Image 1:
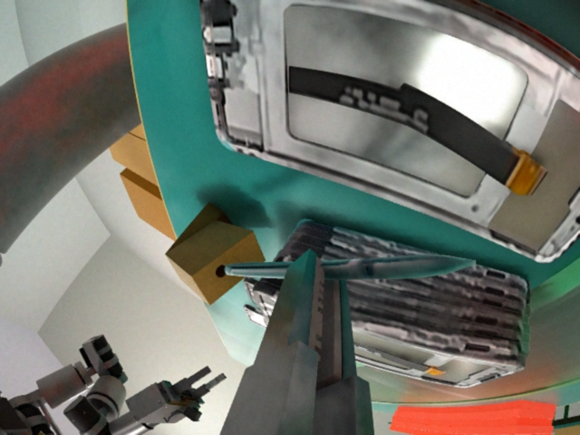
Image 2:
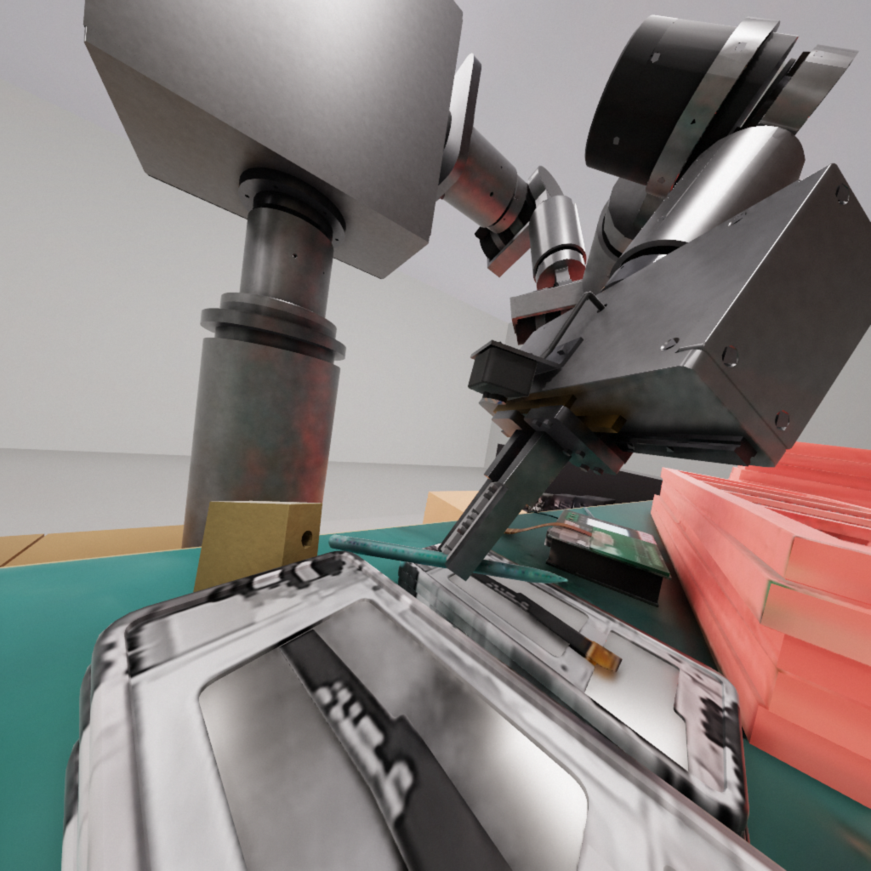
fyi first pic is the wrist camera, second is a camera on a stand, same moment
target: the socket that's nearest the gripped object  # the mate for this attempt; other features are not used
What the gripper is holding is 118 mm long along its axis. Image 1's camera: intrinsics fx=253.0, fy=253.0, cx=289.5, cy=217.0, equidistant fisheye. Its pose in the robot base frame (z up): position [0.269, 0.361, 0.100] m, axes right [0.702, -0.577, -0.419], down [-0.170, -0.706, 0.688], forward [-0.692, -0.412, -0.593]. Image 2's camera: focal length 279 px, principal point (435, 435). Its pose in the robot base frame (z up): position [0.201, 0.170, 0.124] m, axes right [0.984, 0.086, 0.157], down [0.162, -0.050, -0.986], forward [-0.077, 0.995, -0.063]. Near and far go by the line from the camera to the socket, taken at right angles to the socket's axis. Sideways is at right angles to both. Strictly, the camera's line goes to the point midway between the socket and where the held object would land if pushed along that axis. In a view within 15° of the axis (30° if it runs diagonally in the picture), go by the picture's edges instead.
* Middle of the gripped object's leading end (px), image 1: (228, 268)
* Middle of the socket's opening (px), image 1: (221, 270)
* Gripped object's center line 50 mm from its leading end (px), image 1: (290, 269)
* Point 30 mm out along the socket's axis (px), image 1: (251, 287)
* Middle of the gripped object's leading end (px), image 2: (330, 541)
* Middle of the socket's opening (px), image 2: (307, 539)
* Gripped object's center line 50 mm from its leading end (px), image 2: (426, 557)
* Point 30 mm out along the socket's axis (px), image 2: (359, 543)
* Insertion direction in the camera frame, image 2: [-0.96, 0.04, 0.28]
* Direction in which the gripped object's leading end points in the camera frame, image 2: [-0.99, -0.13, 0.08]
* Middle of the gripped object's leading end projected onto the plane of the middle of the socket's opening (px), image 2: (313, 539)
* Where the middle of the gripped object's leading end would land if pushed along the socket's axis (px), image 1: (219, 263)
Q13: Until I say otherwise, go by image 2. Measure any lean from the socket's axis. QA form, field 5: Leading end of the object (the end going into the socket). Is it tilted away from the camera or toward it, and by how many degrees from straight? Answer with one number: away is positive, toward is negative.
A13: -15°
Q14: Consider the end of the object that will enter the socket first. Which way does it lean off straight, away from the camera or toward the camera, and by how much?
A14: Toward the camera, 15°
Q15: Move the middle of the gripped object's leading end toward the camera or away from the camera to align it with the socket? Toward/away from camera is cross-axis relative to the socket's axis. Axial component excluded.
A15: Toward
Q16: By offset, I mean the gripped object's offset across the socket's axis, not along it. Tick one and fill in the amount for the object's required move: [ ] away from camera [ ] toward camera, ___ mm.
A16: Toward camera, 4.8 mm
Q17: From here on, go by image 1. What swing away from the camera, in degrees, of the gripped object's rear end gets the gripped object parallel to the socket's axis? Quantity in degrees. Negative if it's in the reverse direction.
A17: 9
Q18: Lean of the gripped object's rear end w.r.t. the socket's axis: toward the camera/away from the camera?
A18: Toward
